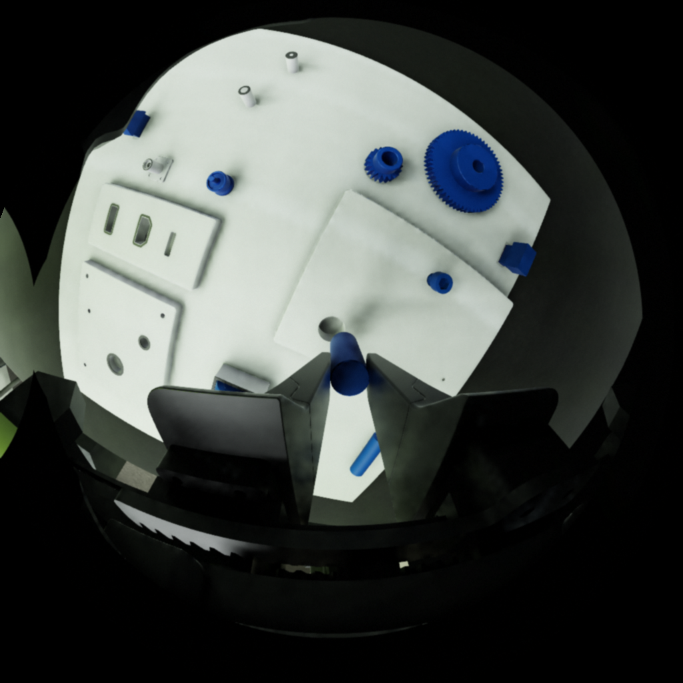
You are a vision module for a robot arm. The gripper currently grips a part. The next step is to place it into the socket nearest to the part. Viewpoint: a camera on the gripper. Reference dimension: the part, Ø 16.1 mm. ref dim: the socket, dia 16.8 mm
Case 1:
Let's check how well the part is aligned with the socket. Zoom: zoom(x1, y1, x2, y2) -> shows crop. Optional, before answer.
zoom(260, 290, 400, 430)
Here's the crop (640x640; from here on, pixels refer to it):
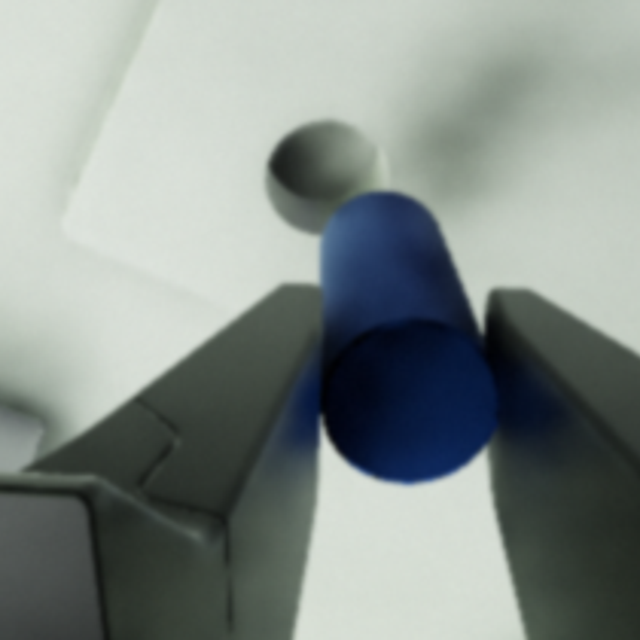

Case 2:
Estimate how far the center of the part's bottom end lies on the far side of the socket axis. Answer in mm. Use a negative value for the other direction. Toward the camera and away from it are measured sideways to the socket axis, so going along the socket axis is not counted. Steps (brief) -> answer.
Leading end at [381, 250], socket at [327, 179]
Gap along the axis ≈ 13.7 mm
Pushed straight in, it lands at [371, 211]
Its miss has a component of 41.5 px farther from the camera
Scale that way ≈ 6.72 px/mm
Offset = 41.5 / 6.72 = 6.2 mm
Answer: 6.2

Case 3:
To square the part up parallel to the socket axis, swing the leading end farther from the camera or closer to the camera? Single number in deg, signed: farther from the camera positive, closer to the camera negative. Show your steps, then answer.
Leading end at [381, 250]
30 mm back along its center line: [397, 331]
If it were straight, that would be at [411, 364]
The difference has a component of 33.7 px closer to the camera
At about 8.35 px/mm, that's 33.7 / 8.35 = 4.0 mm
Its tail end leans asin(4.0 / 30) = 8° that way, so its leading end points farther from the camera
Answer: -8

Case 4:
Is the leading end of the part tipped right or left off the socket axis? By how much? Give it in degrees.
1° right
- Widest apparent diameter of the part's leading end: 125 px
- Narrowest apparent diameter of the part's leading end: 119 px
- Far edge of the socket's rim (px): [339, 234]
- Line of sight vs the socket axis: 20°
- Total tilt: 8°
